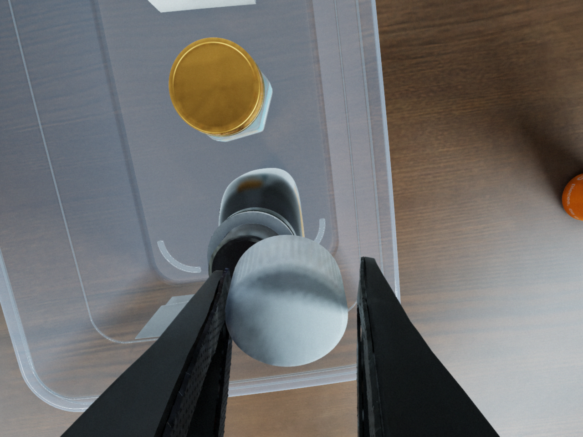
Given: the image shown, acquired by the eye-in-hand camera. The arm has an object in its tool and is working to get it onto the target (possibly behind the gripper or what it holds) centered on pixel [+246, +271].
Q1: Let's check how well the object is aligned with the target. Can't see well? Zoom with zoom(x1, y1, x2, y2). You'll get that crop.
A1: zoom(160, 120, 420, 380)
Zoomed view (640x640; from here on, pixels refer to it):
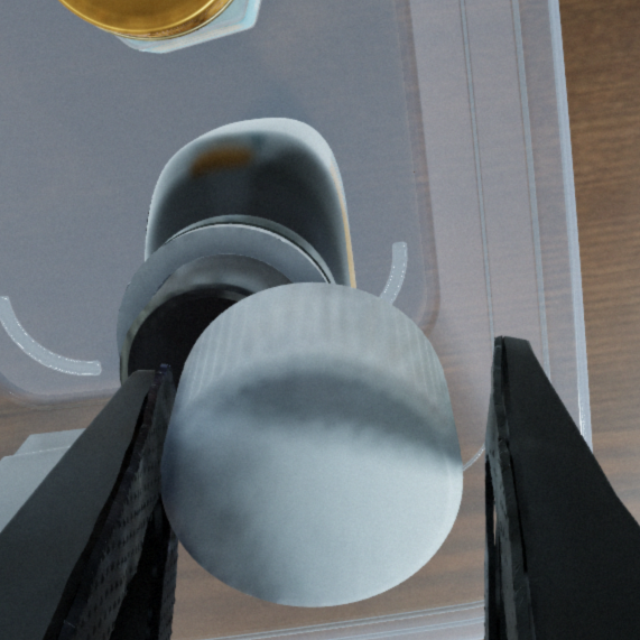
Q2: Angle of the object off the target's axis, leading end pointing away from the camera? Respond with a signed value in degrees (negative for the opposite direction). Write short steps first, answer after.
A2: If it were straight, the object would be seen about 20° from end-on
It's seen about 32° from end-on
Its tail end leans 32 - 20 = 12° further from the camera, so its leading end points nearer to the camera
Answer: -12
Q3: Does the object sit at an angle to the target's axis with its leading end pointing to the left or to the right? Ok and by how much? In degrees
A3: 4° left
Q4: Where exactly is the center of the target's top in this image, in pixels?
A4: x=213, y=373
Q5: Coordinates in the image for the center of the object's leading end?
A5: x=313, y=403
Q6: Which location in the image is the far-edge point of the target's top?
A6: x=192, y=460
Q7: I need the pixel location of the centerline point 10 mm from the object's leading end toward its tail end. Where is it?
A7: x=312, y=455
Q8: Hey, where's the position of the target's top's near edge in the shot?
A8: x=236, y=282
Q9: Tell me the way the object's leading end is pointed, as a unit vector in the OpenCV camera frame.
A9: [0.00, -0.38, 0.93]
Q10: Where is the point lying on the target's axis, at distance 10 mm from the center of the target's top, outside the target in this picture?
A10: x=201, y=402
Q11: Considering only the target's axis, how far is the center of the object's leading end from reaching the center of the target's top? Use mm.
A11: 4.0 mm
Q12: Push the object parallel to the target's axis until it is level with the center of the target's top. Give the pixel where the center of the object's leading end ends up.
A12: x=314, y=391
